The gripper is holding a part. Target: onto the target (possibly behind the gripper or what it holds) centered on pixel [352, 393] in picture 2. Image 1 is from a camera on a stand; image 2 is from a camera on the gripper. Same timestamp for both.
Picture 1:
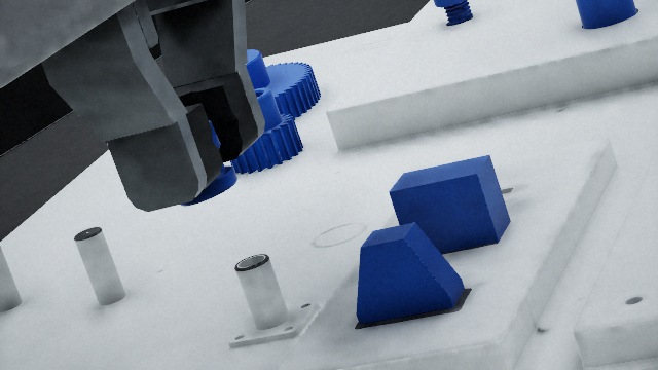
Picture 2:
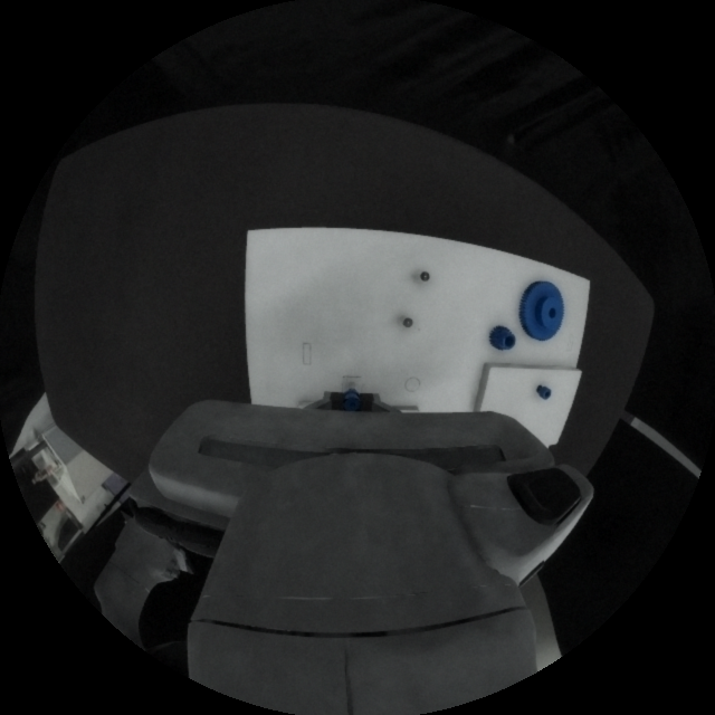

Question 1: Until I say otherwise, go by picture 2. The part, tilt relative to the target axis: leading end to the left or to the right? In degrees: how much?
1° left
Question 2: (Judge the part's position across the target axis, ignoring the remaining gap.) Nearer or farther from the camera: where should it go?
farther
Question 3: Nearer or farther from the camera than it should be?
nearer
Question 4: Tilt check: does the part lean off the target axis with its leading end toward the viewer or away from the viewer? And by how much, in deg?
5° away
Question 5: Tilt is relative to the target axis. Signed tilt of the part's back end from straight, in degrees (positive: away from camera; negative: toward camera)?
-5°
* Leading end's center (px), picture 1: (208, 192)
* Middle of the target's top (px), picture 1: (251, 261)
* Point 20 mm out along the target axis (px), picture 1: (222, 181)
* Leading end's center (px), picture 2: (351, 398)
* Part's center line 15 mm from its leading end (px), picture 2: (351, 405)
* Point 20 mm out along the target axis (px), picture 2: (352, 403)
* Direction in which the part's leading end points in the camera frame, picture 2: [-0.04, -0.20, 0.98]
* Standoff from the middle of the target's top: 18.4 mm
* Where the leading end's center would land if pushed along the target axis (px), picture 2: (351, 388)
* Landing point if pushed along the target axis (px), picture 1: (235, 265)
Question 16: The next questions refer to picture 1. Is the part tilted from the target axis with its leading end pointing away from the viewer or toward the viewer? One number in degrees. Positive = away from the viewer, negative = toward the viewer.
-3
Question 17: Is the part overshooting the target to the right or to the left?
left
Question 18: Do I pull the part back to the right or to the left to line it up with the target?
right
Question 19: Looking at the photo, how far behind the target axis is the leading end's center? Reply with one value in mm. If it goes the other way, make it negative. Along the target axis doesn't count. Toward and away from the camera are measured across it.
1.1
